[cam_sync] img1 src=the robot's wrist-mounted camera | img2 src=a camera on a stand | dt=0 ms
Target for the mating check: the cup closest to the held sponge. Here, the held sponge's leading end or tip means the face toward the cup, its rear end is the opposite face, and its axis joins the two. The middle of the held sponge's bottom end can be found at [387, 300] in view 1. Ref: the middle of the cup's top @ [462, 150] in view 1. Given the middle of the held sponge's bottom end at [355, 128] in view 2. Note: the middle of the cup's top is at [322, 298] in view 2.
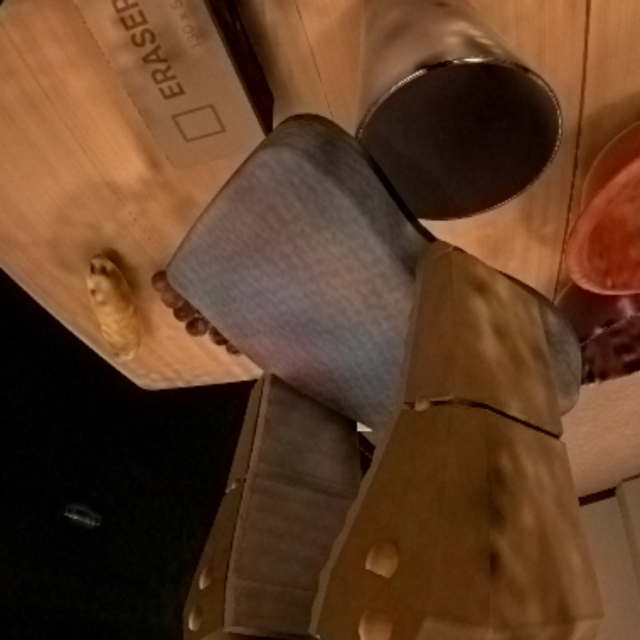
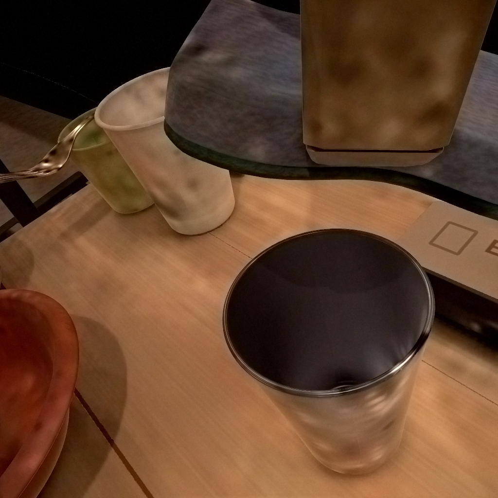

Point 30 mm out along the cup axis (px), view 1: [483, 216]
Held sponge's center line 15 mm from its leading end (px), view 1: [376, 337]
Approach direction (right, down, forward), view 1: [-0.08, -0.73, 0.67]
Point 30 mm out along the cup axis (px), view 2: [308, 239]
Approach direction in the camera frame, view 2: [0.25, 0.70, 0.67]
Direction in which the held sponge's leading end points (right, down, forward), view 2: [-0.15, 0.68, 0.71]
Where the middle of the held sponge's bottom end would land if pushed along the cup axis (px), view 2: [367, 237]
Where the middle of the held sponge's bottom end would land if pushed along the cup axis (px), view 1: [369, 180]
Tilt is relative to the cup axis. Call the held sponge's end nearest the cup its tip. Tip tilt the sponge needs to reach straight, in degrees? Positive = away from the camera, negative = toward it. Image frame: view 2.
-2°
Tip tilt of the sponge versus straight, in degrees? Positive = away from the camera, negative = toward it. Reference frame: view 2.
+2°
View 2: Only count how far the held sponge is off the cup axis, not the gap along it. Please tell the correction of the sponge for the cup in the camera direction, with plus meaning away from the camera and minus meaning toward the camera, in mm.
-27 mm
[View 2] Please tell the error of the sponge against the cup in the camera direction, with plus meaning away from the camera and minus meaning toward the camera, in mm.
+27 mm
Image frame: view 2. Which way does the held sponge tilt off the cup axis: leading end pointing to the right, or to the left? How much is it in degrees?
24° left
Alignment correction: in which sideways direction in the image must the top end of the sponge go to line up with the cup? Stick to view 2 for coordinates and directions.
Left
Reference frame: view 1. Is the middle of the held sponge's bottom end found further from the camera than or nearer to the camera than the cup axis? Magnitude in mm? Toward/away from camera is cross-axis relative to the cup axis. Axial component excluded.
4 mm further
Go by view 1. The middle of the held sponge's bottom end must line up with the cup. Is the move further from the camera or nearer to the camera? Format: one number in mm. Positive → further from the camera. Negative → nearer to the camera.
-4
